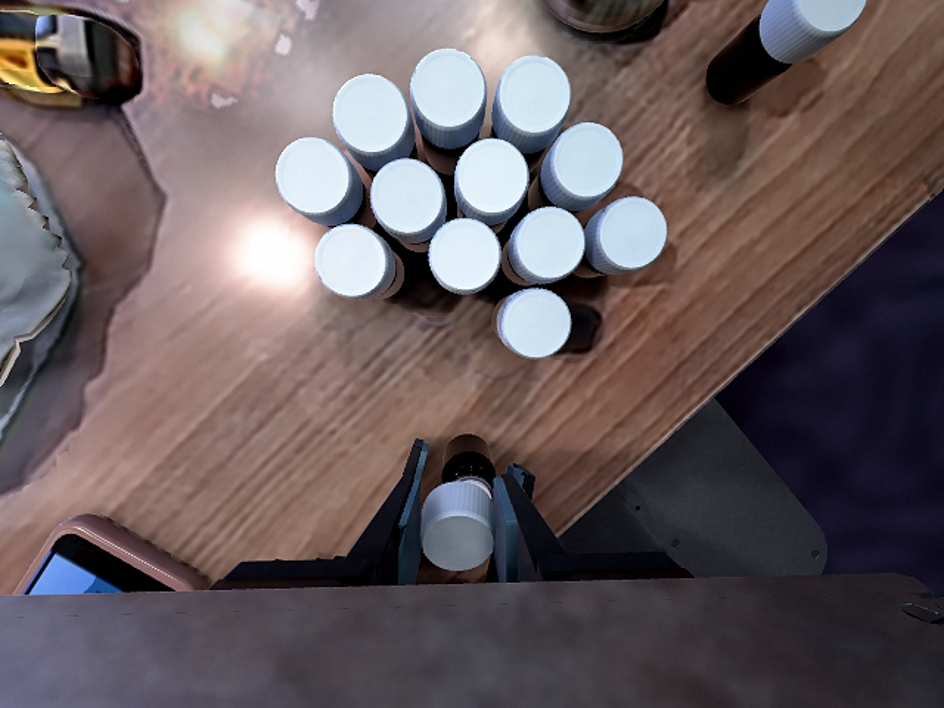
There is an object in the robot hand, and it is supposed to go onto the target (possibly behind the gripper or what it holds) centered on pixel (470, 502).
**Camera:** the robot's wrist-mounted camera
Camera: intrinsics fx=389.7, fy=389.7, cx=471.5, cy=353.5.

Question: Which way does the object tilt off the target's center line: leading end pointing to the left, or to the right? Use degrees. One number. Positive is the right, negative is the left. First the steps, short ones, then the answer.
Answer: Leading end at (458, 510)
10 mm back along its center line: (458, 530)
If it were straight, that would be at (458, 525)
The difference has a component of 0.5 px to the left
At about 2.8 px/mm, that's 0.5 / 2.8 = 0.2 mm
Its tail end leans asin(0.2 / 10) = 1° that way, so its leading end points to the right
So: +1
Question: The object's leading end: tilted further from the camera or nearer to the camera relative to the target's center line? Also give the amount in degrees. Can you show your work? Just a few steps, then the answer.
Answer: If it were straight, the object would be seen about 29° from end-on
It's seen about 42° from end-on
Its tail end leans 42 - 29 = 13° further from the camera, so its leading end points nearer to the camera
So: 13° nearer
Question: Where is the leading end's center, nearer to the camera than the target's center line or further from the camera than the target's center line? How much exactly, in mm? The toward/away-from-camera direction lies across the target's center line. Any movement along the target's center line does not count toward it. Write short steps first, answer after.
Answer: Leading end at (458, 510), target at (470, 502)
Gap along the axis ≈ 6.0 mm
Pushed straight on, it lands at (458, 502)
Its miss has a component of 0.5 px nearer to the camera
Scale that way ≈ 2.37 px/mm
Offset = 0.5 / 2.37 = 0.2 mm
So: 0.2 mm nearer
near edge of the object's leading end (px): (456, 481)
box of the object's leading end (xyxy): [422, 481, 493, 538]
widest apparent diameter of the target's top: 43 px
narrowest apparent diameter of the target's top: 40 px
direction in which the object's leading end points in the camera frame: [-0.03, -0.34, 0.94]
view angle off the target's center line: 28°
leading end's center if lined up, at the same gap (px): (471, 510)
